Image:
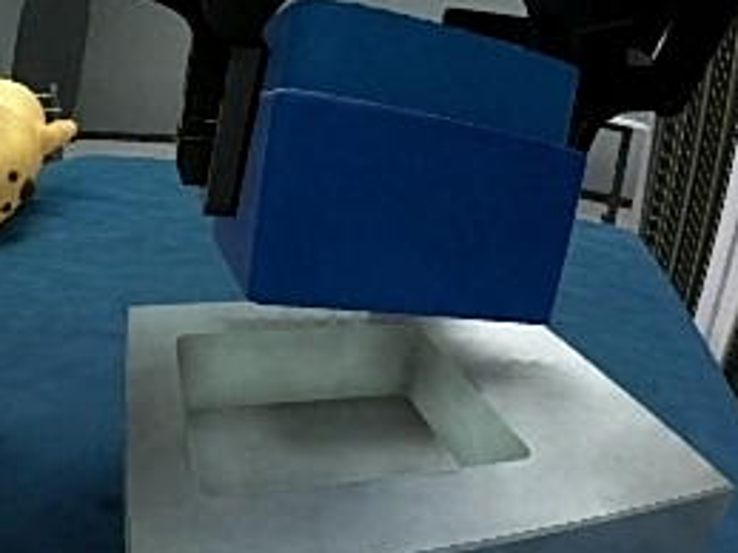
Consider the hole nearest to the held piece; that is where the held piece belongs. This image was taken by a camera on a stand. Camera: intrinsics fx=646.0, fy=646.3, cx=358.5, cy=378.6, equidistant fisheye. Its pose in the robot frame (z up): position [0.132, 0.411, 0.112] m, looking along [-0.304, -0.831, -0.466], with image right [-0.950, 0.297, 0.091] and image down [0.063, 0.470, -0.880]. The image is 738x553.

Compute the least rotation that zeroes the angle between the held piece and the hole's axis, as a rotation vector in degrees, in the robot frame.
[-5, 6, 0]
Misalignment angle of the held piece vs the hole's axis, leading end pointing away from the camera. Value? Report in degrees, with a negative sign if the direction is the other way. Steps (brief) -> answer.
If it were straight, the held piece would be seen about 72° from end-on
It's seen about 78° from end-on
Its upper end leans 78 - 72 = 6° farther from the camera, so its leading end points closer to the camera
Final answer: -6
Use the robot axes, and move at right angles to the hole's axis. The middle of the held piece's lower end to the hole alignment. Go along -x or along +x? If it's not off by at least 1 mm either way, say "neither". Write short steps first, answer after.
Move right ≈ -4.6 mm, along [-0.95, 0.32, 0.00]
Move farther from the camera ≈ -17.4 mm, along [-0.32, -0.95, 0.00]
x: -4.6 × -0.95 + -17.4 × -0.32 = 9.9 mm
Final answer: +x
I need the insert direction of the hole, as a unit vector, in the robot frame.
[0.00, 0.00, -1.00]
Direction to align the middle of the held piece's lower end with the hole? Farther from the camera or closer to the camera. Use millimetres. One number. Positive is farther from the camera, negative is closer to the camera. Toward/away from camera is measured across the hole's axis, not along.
-17.4
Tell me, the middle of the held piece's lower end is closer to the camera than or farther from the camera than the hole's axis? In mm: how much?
17.4 mm farther
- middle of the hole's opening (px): (333, 389)
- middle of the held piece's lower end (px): (363, 273)
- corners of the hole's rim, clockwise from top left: (174, 335), (415, 324), (537, 457), (196, 497)
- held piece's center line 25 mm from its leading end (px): (382, 168)
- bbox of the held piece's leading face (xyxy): [210, 235, 555, 327]
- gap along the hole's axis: 21.7 mm
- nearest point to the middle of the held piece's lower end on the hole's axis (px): (340, 298)
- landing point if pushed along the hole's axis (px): (355, 357)
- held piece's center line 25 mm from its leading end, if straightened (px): (374, 168)
